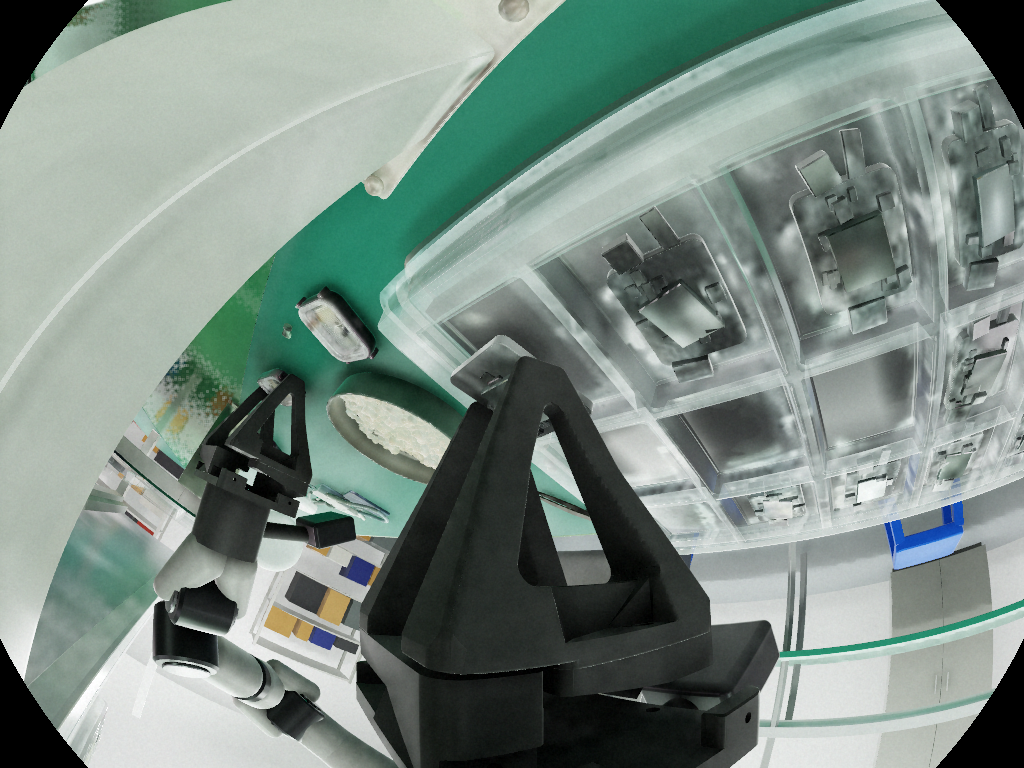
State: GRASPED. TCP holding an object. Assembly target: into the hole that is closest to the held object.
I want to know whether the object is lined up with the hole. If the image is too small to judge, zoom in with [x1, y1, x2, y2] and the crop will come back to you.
[340, 160, 740, 560]
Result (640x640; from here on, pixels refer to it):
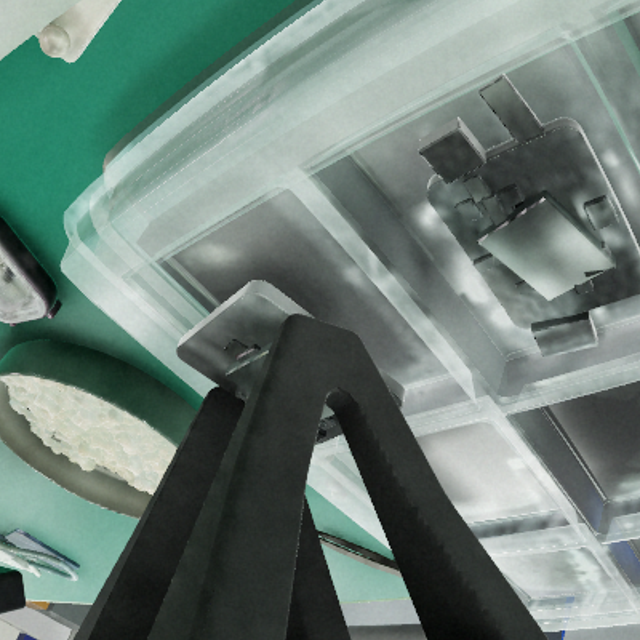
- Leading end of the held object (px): (291, 366)
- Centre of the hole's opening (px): (303, 342)
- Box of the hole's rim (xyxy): [129, 182, 474, 444]
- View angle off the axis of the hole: 51°
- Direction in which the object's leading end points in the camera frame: [0.26, -0.75, 0.60]
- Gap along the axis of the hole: 9 mm
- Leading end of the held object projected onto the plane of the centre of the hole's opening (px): (302, 334)
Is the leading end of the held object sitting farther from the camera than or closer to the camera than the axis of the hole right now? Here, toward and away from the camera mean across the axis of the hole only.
Closer
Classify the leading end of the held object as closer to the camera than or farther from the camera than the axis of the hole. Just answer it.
Closer
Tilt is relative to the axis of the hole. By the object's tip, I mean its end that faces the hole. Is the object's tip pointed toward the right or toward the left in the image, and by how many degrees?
Toward the left, 2°
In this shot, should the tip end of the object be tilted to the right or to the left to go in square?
It should be tilted to the right.
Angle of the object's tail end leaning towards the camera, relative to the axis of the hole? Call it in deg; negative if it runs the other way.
0
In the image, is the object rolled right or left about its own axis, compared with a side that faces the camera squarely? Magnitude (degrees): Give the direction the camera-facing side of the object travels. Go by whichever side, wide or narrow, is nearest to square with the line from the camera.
Right, 28°
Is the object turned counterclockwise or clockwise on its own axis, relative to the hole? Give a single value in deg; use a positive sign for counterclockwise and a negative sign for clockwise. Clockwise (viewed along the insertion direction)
10
